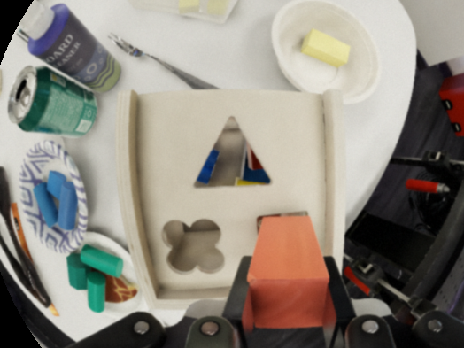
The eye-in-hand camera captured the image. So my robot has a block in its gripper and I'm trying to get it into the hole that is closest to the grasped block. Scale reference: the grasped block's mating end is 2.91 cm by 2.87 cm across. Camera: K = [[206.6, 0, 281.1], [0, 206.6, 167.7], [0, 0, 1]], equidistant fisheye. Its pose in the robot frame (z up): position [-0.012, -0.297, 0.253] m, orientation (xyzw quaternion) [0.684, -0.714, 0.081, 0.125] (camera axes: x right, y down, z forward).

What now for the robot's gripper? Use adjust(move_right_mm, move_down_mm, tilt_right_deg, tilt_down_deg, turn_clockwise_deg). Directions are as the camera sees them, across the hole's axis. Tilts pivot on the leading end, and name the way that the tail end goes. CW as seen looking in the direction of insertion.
adjust(0.4, 4.1, 17, -5, 1)
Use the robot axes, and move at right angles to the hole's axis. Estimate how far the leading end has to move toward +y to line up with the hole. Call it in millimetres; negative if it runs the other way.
0
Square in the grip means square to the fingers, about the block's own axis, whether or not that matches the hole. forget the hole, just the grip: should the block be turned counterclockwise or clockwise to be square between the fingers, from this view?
clockwise
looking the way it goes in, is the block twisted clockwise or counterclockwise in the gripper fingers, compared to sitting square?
counterclockwise
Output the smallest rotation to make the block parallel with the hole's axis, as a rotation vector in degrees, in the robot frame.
[17, 5, 0]
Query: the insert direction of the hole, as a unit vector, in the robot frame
[0.00, 0.00, -1.00]
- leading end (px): [287, 236]
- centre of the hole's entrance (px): [283, 238]
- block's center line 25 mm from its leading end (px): [287, 258]
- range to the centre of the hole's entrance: 14.0 cm
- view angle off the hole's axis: 28°
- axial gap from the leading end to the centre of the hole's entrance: 8 mm
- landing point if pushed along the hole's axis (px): [283, 232]
